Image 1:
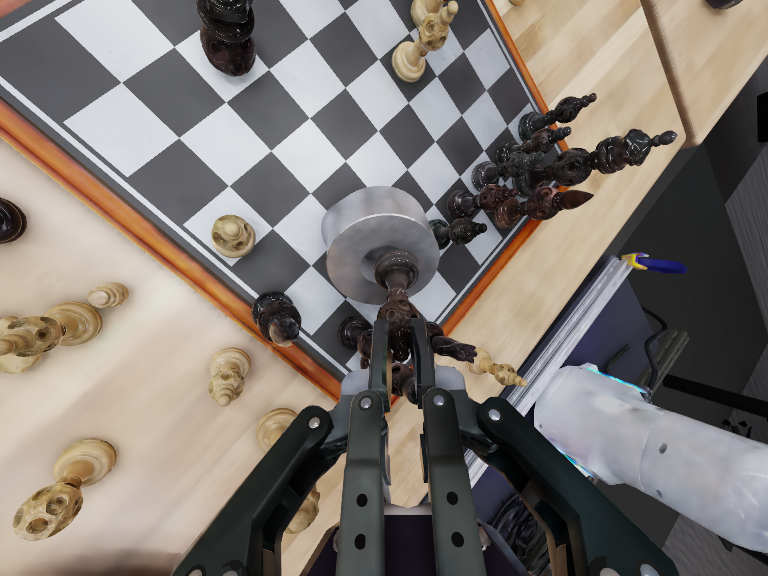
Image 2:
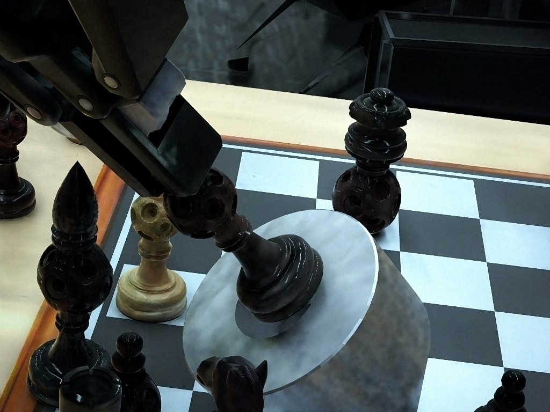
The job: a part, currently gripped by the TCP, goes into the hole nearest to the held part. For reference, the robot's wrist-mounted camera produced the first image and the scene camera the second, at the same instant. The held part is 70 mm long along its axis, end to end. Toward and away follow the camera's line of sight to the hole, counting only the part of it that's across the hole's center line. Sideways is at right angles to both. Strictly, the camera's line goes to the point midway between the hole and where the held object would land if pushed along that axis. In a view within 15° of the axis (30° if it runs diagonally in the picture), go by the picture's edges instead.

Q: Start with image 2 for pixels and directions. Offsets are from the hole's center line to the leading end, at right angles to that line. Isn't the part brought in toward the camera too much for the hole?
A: Yes
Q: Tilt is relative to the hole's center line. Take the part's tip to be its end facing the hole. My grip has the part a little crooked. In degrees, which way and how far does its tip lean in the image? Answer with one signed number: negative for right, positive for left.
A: -3°
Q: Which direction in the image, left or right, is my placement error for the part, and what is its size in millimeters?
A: Right, 5.4 mm
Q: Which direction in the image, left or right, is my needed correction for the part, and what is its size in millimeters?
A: Left, 5.4 mm
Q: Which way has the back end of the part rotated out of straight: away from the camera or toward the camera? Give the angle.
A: Away from the camera, 5°
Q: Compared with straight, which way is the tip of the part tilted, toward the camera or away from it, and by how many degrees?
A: Toward the camera, 5°
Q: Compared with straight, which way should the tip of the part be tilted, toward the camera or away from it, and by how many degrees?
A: Away from the camera, 5°
